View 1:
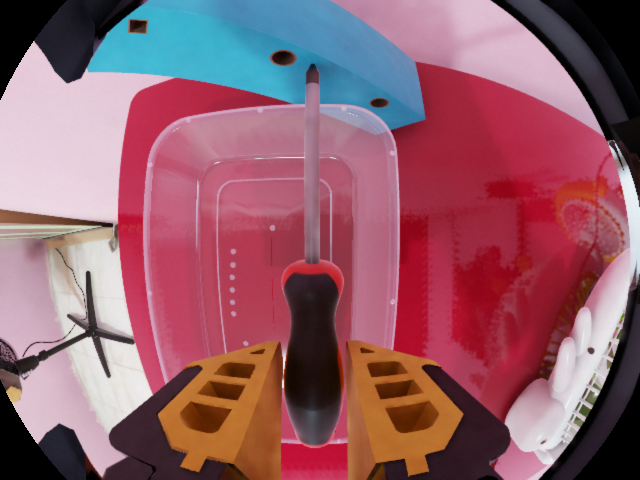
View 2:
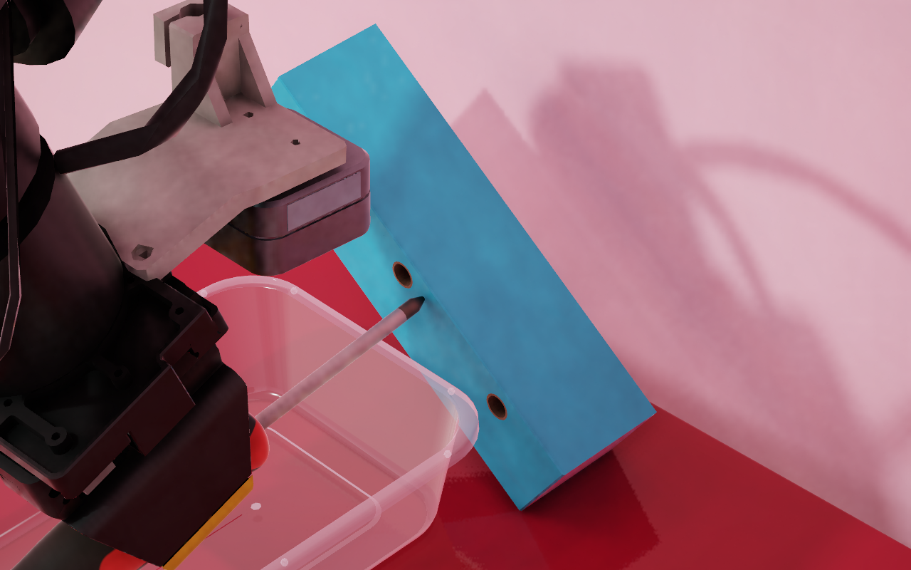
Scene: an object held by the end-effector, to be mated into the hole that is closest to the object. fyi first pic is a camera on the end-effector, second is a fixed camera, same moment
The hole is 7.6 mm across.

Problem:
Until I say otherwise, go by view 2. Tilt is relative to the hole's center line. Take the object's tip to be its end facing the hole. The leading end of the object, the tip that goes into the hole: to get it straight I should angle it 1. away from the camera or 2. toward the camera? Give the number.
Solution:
1
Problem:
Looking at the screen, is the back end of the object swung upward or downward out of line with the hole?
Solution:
downward
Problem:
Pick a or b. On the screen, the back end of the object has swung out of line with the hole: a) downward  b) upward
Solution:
a
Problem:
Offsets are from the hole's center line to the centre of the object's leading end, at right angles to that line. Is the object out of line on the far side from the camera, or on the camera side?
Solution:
On the camera side, 4.7 mm.
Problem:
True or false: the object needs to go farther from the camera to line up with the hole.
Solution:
True
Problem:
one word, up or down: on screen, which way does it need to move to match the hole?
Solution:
up
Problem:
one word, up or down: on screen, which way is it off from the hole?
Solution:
down
